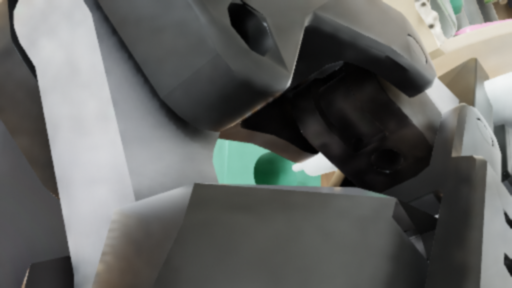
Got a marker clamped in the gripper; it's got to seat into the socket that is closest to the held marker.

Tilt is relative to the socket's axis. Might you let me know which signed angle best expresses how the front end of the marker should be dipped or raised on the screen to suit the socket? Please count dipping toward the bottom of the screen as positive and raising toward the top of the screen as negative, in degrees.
+4°
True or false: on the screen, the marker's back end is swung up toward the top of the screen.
False
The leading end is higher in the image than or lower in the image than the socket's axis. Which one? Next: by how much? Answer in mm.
0 mm
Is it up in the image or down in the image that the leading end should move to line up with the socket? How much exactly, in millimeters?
0 mm
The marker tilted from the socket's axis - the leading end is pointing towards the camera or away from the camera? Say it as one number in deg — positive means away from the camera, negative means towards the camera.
3
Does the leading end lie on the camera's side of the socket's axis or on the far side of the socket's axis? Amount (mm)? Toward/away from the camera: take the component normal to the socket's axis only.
Far side, 4 mm
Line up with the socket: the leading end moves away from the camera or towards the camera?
Towards
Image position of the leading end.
(293, 168)
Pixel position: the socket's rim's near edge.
(256, 185)
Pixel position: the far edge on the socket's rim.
(294, 168)
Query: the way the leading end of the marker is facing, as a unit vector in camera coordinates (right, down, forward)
[-0.51, 0.21, 0.83]
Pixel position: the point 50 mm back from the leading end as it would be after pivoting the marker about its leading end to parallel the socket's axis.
(405, 119)
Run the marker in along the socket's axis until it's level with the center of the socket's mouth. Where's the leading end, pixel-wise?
(284, 172)
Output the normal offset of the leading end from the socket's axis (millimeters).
4 mm
